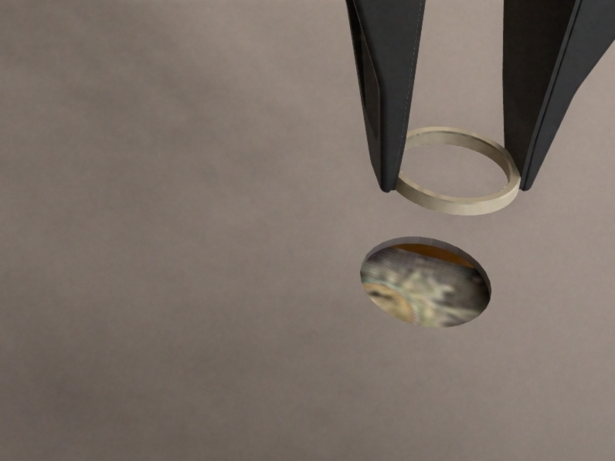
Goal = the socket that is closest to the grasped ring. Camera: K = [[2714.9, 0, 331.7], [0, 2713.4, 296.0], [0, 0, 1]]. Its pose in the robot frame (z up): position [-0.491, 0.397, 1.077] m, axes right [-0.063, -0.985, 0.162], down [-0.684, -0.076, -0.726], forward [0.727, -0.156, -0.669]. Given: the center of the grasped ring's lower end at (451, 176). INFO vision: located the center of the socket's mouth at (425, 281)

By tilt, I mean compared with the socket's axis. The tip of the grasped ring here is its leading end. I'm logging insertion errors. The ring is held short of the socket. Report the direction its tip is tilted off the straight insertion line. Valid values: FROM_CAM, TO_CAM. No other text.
TO_CAM
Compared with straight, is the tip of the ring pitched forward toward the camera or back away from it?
The tip is pitched forward toward the camera.
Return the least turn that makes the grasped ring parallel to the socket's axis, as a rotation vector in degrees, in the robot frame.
[1, -6, 0]
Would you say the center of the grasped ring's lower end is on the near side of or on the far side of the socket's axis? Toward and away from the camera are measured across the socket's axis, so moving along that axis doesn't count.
far side
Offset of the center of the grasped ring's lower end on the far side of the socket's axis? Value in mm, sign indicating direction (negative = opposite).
2.8
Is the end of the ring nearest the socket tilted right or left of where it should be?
right
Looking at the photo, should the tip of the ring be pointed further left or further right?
It should be pointed further left.
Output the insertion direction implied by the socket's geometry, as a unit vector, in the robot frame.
[0.00, 0.00, -1.00]
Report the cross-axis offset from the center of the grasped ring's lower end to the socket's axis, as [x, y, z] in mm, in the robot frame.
[-2.8, 0.4, 0.0]
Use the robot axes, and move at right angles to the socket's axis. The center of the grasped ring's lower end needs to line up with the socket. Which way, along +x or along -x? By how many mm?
-x, 2.8 mm
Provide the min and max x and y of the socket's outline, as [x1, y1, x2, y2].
[360, 236, 490, 327]
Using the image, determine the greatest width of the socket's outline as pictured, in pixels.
134 px
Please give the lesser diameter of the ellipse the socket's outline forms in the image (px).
86 px
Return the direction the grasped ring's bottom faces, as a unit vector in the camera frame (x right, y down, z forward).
[-0.14, 0.80, 0.59]
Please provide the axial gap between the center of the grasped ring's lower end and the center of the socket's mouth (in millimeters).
29.4 mm
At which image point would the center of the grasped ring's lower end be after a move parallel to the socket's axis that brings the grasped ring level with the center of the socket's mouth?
(426, 273)
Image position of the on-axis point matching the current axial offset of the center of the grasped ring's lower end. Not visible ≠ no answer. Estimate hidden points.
(450, 184)
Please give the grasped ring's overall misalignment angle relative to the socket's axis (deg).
6 degrees
